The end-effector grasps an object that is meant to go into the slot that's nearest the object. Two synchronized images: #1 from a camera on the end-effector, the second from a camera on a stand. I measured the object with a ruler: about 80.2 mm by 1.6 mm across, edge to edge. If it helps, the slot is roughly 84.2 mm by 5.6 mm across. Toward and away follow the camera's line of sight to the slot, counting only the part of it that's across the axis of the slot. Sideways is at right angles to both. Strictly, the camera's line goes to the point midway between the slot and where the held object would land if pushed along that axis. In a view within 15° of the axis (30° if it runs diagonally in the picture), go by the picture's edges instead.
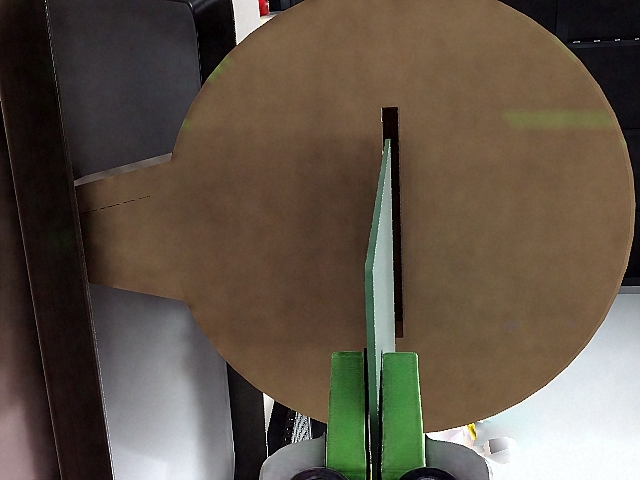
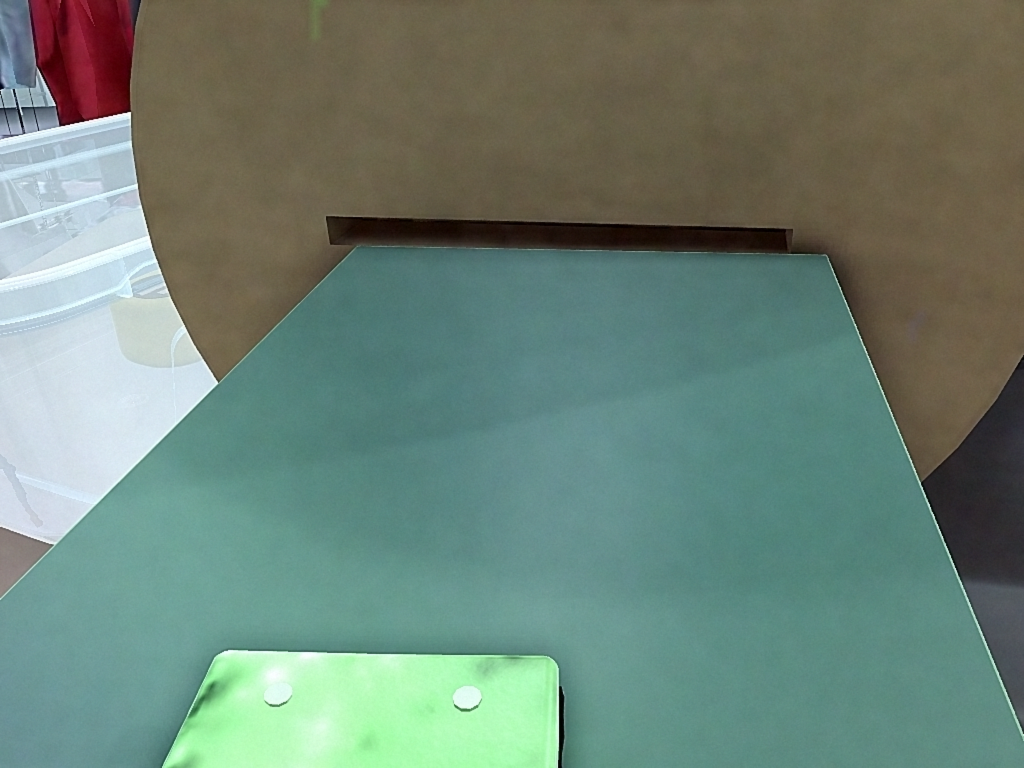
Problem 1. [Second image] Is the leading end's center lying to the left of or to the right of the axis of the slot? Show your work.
Leading end at [579, 254], slot at [544, 237]
Gap along the axis ≈ 5.6 mm
Pushed straight in, it lands at [585, 243]
Its miss has a component of 38.7 px to the right
Scale that way ≈ 5.63 px/mm
Offset = 38.7 / 5.63 = 6.9 mm
So: right

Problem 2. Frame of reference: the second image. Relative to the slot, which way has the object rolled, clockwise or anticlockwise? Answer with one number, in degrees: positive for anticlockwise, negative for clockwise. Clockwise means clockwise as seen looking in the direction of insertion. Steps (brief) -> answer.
Across its leading end, its midline runs from [358, 249] to [825, 259]
Matched to the slot, that would run from [358, 250] to [825, 258]
So it's rolled about 0°
So: 0

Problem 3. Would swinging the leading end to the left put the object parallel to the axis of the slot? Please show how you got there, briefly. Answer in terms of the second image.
Leading end at [579, 254]
50 mm back along its center line: [532, 400]
If it were straight, that would be at [507, 390]
The difference has a component of 26.4 px to the right
At about 8.38 px/mm, that's 26.4 / 8.38 = 3.2 mm
Its back end leans asin(3.2 / 50) = 4° that way, so its leading end points to the left
So: no
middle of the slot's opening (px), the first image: [392, 227]
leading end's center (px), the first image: [390, 252]
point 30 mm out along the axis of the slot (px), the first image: [392, 251]
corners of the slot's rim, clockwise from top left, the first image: [381, 107], [397, 106], [403, 337], [388, 337]
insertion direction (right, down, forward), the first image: [0.10, -0.27, 0.96]
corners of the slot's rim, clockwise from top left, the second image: [325, 216], [793, 228], [789, 261], [329, 244]
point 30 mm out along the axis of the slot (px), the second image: [501, 299]
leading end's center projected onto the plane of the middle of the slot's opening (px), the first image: [390, 247]
